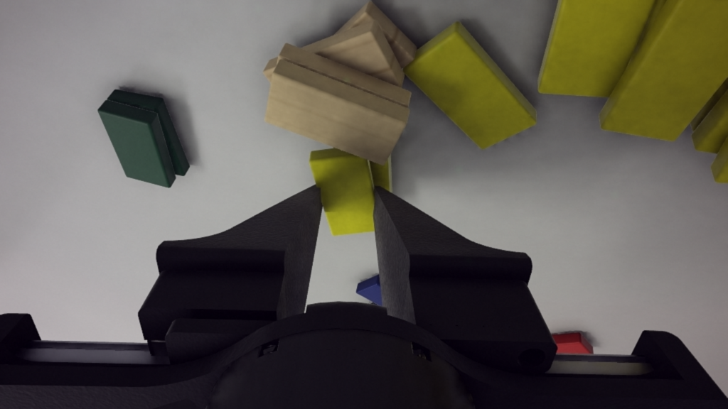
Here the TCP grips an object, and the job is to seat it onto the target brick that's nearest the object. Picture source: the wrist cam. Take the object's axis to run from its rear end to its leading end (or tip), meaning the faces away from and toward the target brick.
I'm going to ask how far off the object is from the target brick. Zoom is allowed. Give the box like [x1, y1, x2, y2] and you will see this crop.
[270, 110, 410, 250]
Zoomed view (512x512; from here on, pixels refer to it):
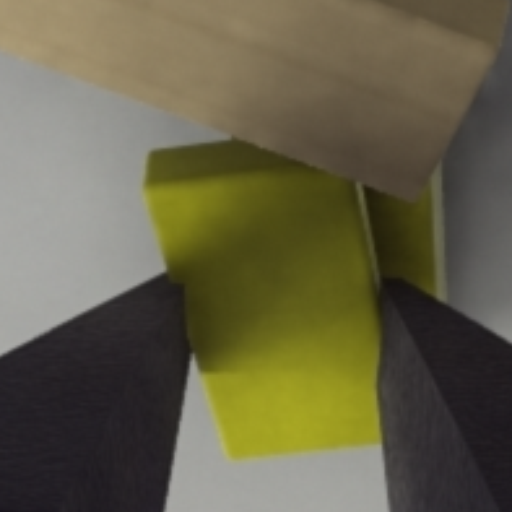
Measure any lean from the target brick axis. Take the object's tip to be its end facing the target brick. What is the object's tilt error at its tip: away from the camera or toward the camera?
The tip is off by 10° away from the camera.
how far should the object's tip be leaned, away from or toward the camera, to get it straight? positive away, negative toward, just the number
-10°
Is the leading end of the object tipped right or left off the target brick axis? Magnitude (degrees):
left, 10°
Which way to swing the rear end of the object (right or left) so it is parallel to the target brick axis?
left
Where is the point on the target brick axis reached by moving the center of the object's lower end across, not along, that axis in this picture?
x=328, y=292
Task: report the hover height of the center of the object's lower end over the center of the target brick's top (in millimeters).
4.6 mm
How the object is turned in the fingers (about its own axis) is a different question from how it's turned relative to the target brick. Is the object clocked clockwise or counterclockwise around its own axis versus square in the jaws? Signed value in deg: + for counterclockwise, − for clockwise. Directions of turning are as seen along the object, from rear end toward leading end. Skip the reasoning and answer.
+12
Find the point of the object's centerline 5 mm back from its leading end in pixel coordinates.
x=283, y=314
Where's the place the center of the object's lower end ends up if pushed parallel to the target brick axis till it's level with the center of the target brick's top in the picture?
x=293, y=251
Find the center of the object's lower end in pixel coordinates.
x=284, y=283
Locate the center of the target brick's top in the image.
x=337, y=260
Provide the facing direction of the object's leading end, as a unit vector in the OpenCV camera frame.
[-0.01, -0.71, 0.71]
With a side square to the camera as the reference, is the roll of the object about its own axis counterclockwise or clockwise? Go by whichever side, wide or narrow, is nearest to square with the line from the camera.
counterclockwise
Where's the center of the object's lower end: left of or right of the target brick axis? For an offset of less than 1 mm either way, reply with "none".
left
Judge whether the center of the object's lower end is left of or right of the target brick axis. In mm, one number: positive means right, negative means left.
-5.0
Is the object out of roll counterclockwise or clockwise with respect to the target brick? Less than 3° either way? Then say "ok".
counterclockwise
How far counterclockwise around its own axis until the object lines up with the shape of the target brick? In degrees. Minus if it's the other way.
-7
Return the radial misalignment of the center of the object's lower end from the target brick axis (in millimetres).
5.0 mm
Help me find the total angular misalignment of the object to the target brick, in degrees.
15°
